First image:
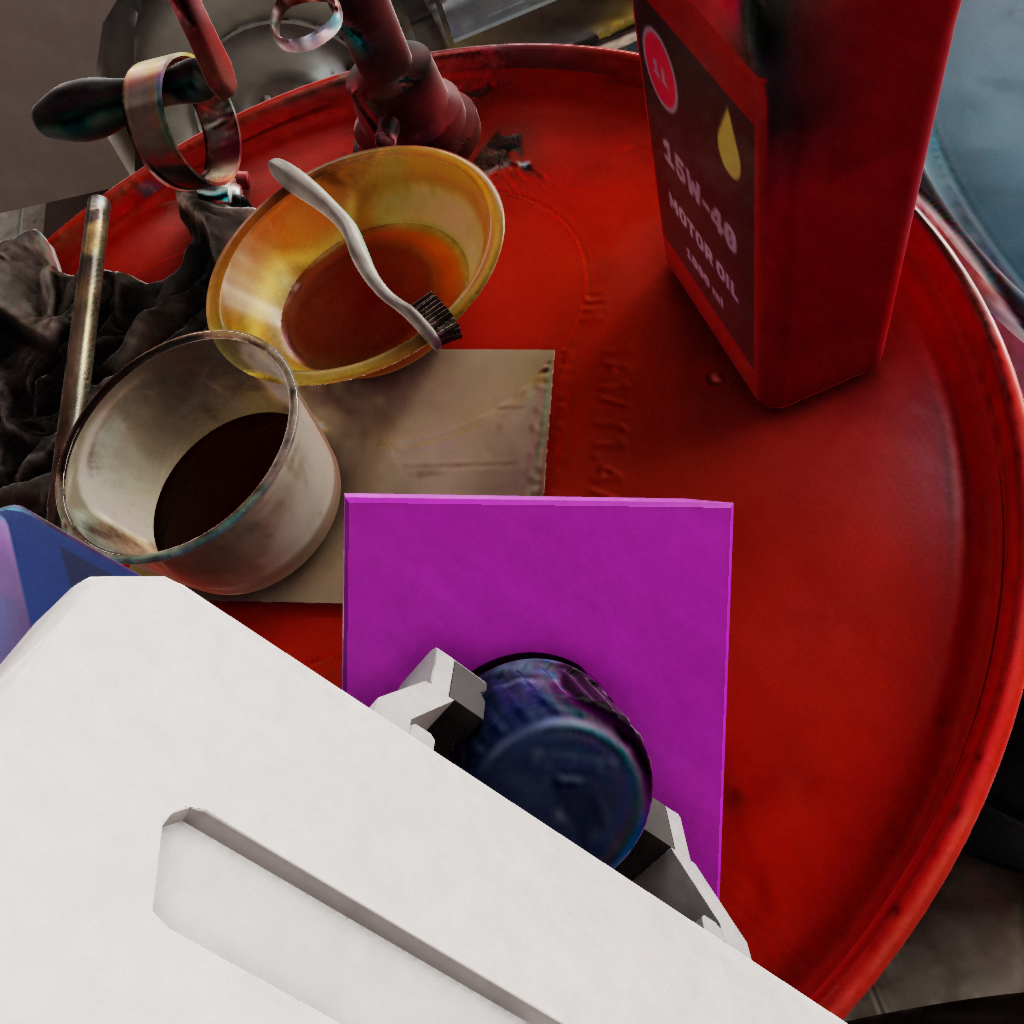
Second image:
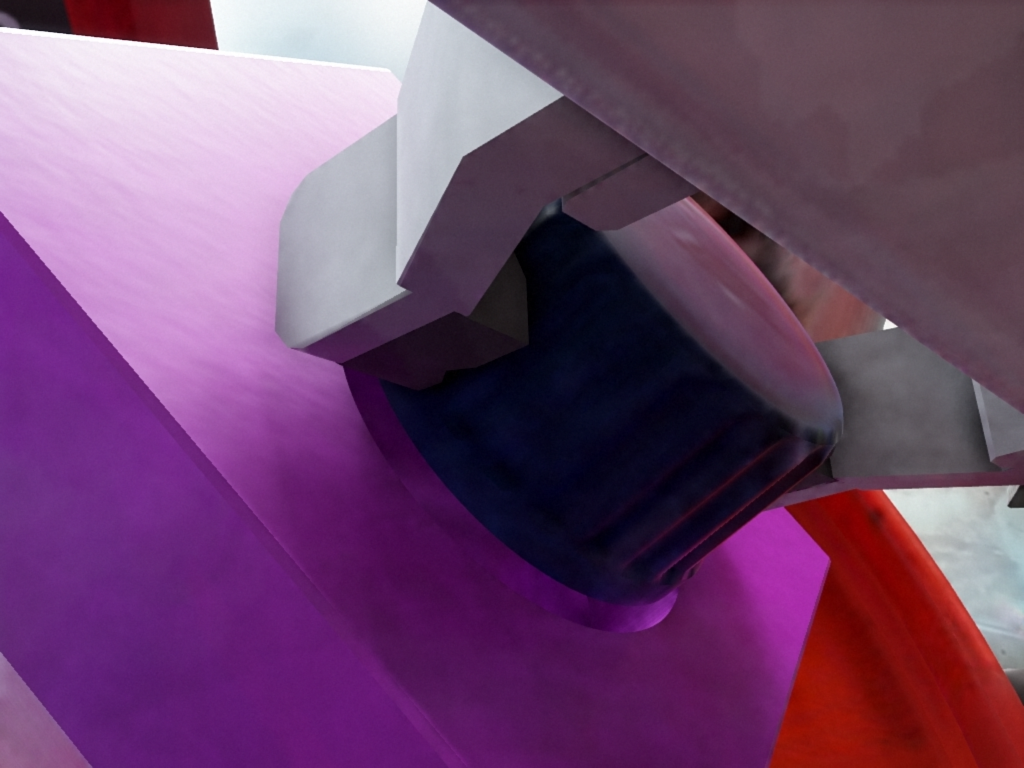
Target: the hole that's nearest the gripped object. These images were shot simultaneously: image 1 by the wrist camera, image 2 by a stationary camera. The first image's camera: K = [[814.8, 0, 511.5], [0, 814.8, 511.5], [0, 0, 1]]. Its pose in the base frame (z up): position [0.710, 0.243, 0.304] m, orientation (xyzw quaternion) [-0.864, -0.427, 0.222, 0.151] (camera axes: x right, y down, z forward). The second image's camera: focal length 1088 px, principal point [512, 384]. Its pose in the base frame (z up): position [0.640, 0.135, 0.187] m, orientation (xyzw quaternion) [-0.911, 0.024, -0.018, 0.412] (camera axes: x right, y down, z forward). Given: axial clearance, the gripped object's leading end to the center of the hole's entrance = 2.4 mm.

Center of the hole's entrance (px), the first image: [526, 752]
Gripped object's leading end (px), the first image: [529, 754]
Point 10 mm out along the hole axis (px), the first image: [535, 767]
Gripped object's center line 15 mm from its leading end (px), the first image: [545, 777]
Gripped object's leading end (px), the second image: [534, 422]
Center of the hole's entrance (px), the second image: [521, 438]
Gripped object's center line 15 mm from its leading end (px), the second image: [627, 338]
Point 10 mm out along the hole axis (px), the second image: [581, 383]
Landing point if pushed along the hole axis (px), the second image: [520, 435]
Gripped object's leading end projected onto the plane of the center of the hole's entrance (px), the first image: [527, 751]
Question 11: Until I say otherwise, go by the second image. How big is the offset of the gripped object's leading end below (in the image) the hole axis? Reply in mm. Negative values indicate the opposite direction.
-0.4
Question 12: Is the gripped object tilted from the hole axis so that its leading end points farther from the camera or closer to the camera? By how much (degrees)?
0.2° closer
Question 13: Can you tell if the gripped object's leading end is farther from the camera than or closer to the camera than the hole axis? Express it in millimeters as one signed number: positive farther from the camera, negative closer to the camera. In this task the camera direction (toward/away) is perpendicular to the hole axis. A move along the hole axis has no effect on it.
0.3
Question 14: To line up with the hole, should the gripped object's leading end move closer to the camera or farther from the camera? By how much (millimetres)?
0.3 mm closer
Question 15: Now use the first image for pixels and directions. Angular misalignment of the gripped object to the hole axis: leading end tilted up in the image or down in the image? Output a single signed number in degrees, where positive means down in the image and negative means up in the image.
-0.9
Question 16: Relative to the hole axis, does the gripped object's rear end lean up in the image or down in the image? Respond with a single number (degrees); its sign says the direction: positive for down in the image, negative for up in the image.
0.9
